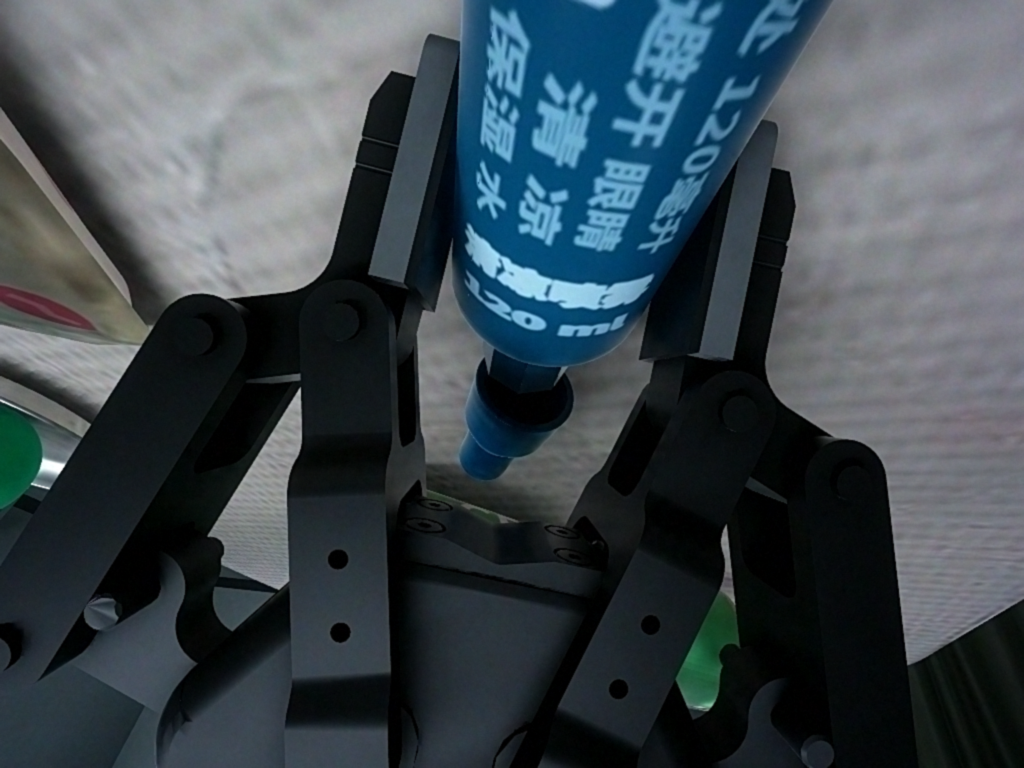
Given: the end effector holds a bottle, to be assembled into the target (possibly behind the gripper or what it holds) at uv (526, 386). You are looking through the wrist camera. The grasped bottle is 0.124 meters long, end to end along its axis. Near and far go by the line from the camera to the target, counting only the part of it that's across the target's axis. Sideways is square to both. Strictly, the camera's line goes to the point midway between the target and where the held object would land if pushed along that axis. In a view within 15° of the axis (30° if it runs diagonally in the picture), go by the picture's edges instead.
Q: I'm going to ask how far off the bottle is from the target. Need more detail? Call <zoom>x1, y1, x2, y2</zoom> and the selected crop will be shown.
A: <zoom>290, 30, 780, 520</zoom>
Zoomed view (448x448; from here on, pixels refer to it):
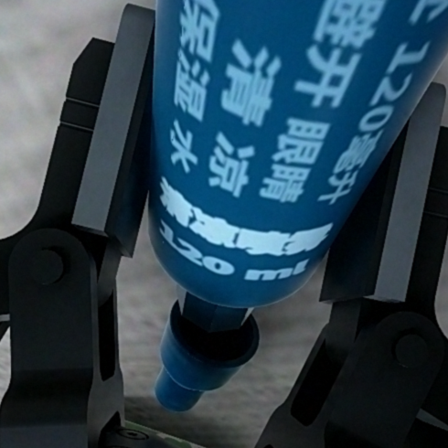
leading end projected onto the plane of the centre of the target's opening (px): (205, 316)
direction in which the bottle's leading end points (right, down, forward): [-0.14, 0.50, 0.85]
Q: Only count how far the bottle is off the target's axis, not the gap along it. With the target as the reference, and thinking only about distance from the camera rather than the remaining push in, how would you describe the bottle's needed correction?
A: Closer to the camera
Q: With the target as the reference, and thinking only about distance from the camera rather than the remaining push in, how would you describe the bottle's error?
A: Further from the camera than the target
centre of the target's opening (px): (216, 325)
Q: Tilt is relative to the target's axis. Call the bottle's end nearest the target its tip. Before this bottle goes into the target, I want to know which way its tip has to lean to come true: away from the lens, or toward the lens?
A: Toward the lens
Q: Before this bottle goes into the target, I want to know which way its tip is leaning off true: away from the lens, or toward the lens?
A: Away from the lens
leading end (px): (215, 298)
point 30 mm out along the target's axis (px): (258, 256)
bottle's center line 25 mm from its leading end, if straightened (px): (250, 234)
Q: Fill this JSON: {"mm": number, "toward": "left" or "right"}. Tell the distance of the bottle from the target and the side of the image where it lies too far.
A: {"mm": 4.2, "toward": "left"}
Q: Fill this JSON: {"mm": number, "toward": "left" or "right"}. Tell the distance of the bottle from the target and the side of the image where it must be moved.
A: {"mm": 4.2, "toward": "right"}
